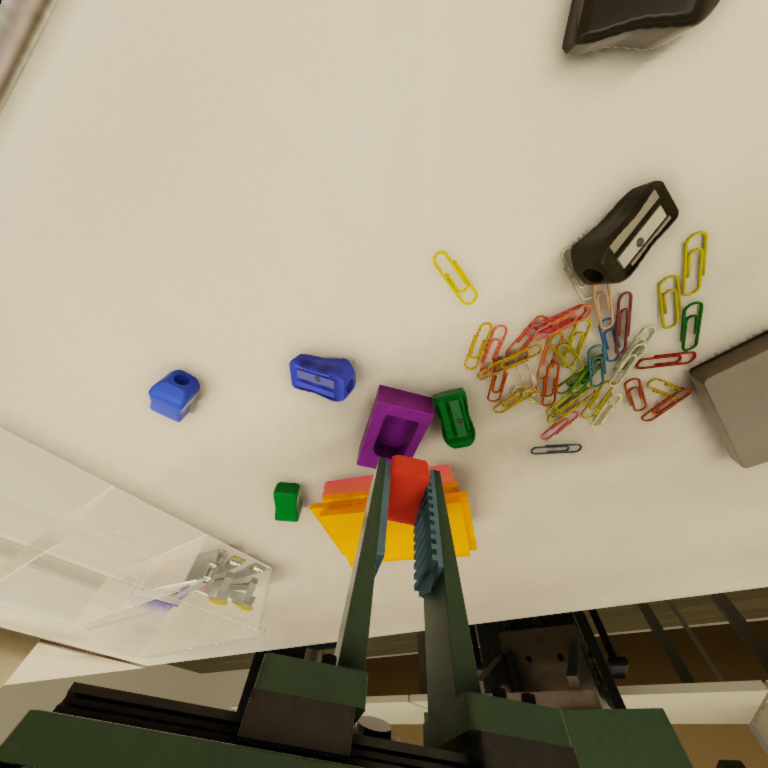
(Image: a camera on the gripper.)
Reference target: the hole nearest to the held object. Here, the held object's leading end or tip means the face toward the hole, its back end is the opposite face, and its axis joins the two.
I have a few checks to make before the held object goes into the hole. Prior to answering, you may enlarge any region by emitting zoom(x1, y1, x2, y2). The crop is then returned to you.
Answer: zoom(340, 370, 480, 510)
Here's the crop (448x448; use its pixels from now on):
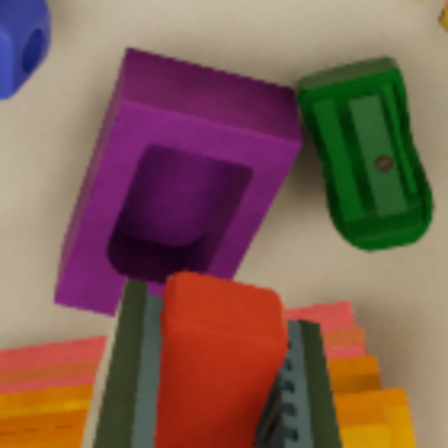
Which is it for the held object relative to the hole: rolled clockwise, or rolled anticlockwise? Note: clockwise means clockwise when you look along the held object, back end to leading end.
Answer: anticlockwise
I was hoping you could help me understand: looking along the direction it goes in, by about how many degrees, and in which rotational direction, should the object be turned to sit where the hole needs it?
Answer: 3° clockwise
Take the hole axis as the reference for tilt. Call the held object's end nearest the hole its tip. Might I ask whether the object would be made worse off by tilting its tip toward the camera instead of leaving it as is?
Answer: No
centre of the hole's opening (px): (173, 221)
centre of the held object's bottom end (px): (200, 350)
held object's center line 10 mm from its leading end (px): (199, 402)
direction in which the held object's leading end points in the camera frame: [0.07, -0.52, 0.85]
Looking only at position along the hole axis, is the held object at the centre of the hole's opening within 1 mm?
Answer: no
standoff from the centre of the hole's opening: 29.1 mm
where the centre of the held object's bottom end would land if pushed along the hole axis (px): (199, 222)
